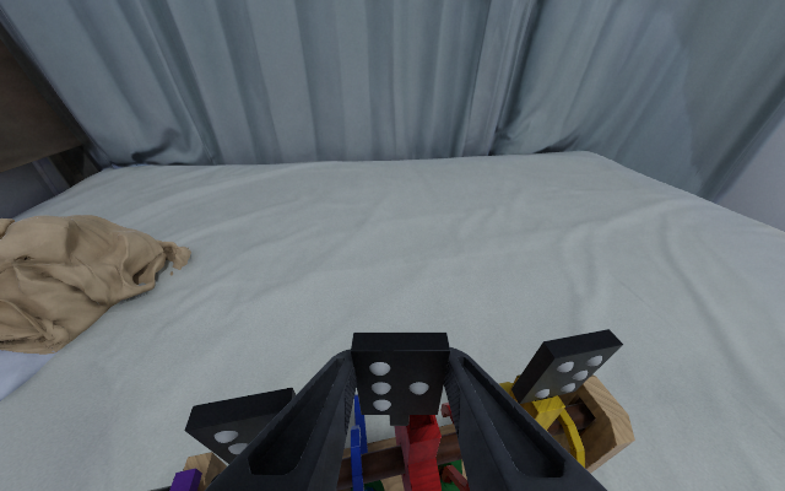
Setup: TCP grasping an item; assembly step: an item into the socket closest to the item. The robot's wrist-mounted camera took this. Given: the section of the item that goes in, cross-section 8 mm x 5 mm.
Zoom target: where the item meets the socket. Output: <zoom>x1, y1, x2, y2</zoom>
<zoom>320, 350, 450, 480</zoom>
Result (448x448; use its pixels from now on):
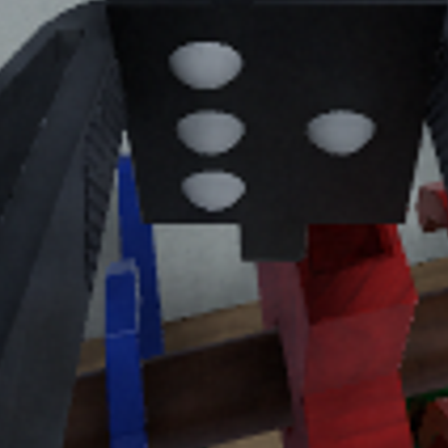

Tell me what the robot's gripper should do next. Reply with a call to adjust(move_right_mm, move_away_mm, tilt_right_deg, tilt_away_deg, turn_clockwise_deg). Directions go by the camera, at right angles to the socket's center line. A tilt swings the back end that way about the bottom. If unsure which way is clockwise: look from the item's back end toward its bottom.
adjust(9.0, 4.6, 1, 0, -11)

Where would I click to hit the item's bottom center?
[272, 248]

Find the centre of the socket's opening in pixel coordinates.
[344, 232]

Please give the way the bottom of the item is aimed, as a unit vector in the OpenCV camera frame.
[0.01, 0.82, 0.57]

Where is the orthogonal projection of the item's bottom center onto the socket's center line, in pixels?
[346, 221]

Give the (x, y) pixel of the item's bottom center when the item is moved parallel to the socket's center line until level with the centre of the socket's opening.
[271, 259]
